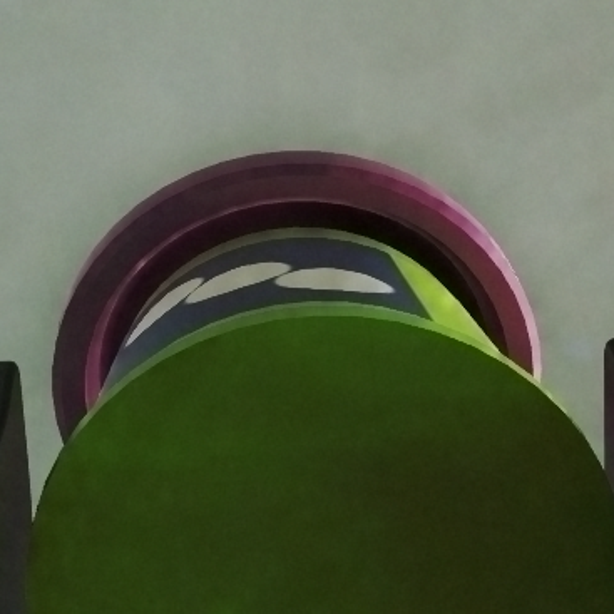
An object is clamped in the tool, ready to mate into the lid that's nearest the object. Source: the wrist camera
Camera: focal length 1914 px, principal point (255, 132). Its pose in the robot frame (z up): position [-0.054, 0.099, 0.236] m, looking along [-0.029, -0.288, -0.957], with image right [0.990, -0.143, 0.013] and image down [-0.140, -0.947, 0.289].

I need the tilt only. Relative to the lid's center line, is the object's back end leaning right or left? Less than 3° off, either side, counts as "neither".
neither

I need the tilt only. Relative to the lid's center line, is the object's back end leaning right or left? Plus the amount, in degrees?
Left, 1°

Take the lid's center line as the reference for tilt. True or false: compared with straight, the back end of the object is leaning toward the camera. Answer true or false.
true

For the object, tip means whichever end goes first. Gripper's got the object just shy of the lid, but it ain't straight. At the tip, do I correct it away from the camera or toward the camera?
Toward

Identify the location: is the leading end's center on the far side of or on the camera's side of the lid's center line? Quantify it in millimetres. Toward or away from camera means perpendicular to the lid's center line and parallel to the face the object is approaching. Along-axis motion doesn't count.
Camera's side, 1 mm

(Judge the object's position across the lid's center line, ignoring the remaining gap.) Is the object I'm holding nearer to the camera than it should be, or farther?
It's nearer than it should be.

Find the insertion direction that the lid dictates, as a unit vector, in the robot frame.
[0.00, 0.00, -1.00]

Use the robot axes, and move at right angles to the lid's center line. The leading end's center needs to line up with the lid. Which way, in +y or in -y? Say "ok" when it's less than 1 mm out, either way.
ok

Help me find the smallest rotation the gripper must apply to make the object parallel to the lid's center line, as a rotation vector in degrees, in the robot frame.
[5, 1, 0]
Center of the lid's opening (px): (296, 386)
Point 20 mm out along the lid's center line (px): (303, 475)
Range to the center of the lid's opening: 20.1 cm
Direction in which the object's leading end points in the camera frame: [0.01, -0.21, 0.98]
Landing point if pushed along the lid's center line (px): (298, 379)
